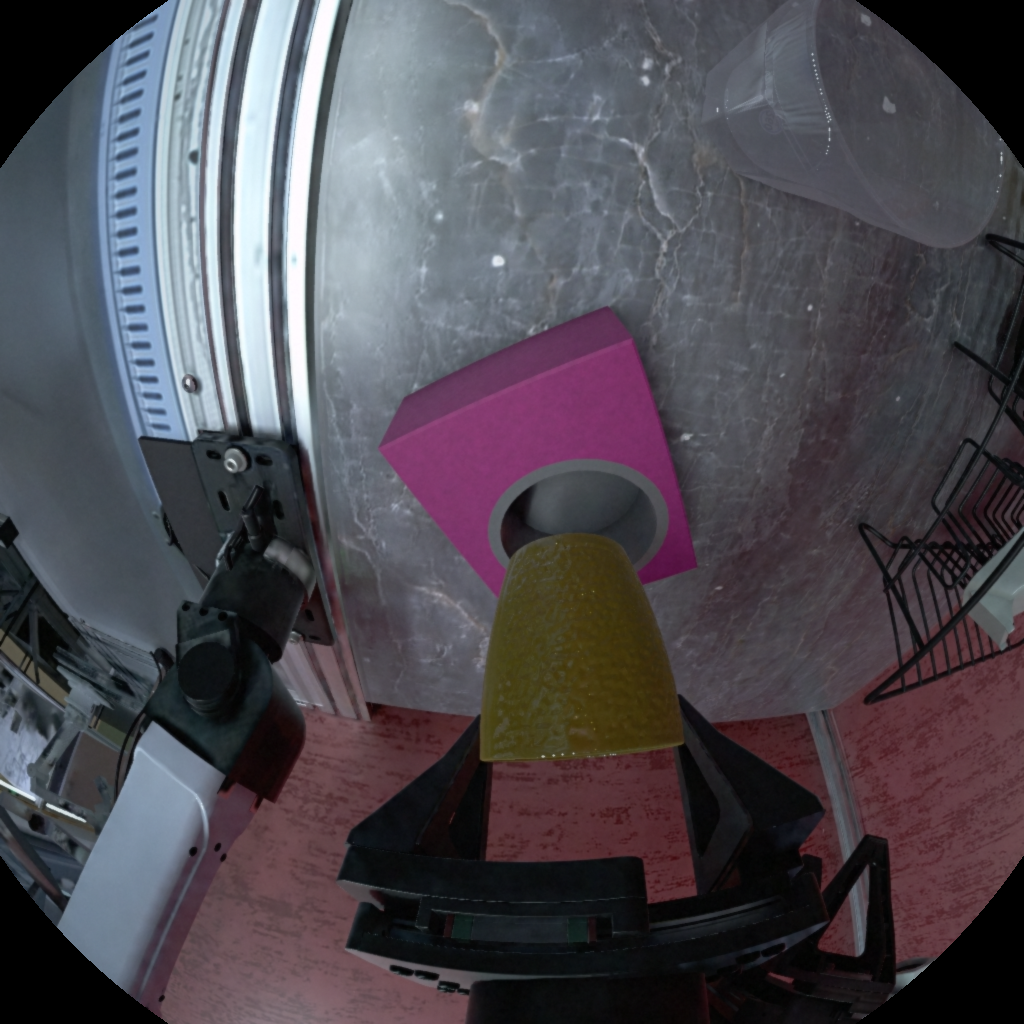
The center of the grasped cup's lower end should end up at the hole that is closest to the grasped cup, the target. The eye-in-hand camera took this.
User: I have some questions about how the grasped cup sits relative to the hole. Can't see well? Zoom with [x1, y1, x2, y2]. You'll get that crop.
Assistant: [310, 440, 760, 890]
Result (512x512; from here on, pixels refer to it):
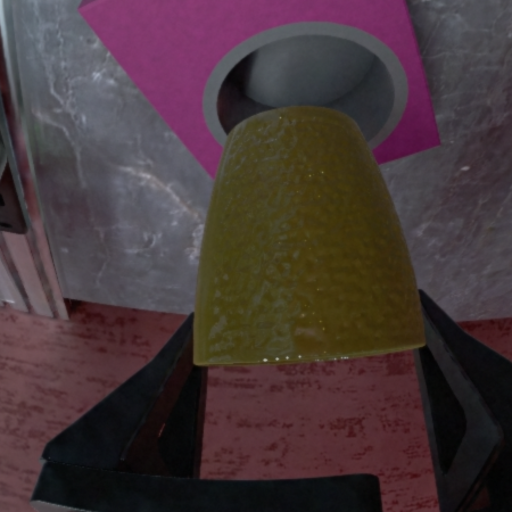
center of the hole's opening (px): (306, 108)
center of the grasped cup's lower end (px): (292, 139)
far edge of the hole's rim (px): (312, 164)
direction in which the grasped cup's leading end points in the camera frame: [-0.02, -0.82, 0.57]
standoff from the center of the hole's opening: 14.9 mm
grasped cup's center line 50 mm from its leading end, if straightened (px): (302, 259)
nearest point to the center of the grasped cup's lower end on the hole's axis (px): (310, 136)
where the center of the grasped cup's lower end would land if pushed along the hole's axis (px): (290, 111)
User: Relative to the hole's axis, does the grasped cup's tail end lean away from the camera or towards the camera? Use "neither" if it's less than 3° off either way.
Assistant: away
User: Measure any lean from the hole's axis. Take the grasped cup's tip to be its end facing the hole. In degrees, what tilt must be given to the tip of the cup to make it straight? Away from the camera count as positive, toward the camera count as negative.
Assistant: +15°
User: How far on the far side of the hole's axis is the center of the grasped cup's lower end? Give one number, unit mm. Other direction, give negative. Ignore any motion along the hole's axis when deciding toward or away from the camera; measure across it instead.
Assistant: +0.6
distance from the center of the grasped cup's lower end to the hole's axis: 6.6 mm
